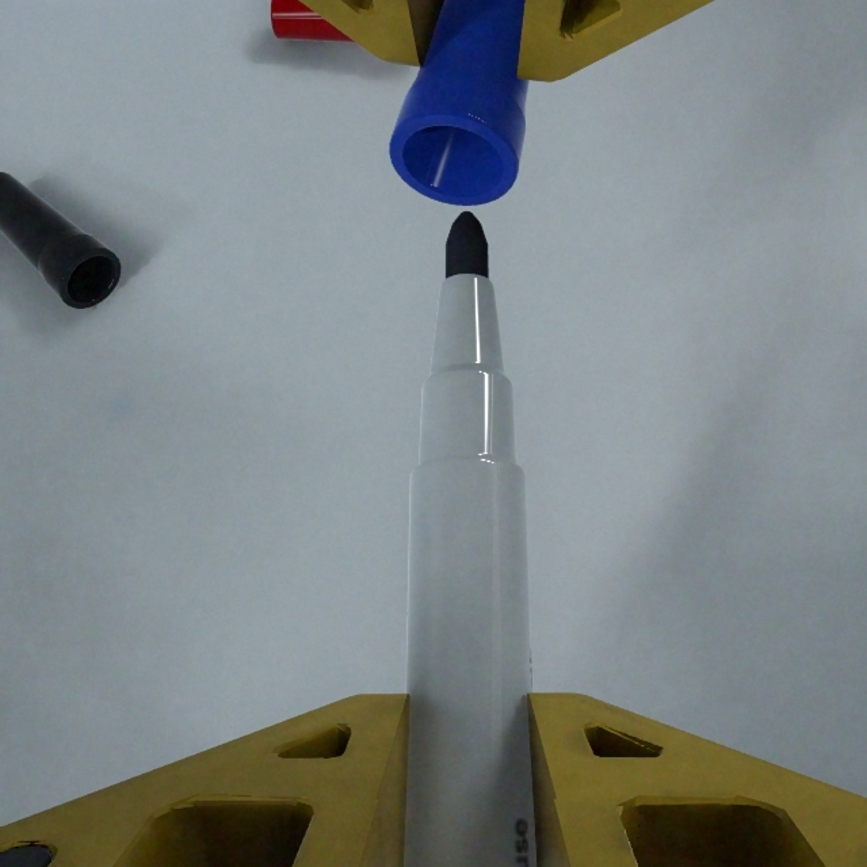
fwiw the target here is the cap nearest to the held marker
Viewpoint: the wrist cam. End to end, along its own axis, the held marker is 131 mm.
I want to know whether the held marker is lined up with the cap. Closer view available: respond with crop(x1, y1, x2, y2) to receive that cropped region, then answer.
crop(210, 100, 620, 510)
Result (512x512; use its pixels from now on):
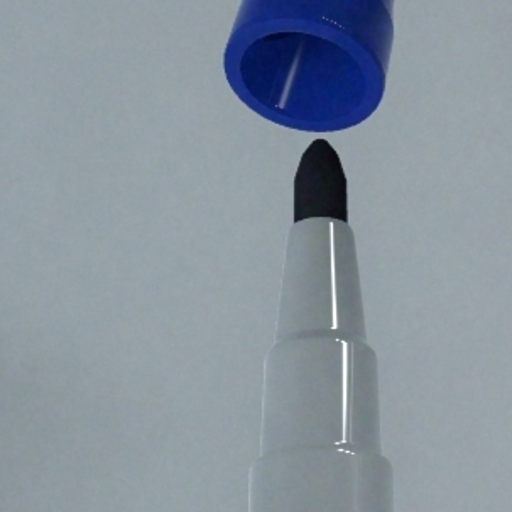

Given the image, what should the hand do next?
Swing the held marker's back end 12 degrees left and 6 degrees toward the camera, pivoting on its leading end. Shift the held marker 3 mm left and 4 mm toward the camera. Then guide it straight in.

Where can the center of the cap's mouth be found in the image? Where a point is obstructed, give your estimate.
(302, 79)

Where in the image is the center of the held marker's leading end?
(320, 141)

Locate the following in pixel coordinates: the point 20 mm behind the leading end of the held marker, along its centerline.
(321, 358)

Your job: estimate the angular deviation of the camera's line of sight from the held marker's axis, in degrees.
59 degrees

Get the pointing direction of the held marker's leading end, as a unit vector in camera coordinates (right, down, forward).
[0.01, -0.95, 0.32]

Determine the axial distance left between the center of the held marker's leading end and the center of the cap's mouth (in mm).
3 mm

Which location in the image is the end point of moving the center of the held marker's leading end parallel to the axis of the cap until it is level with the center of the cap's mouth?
(325, 116)
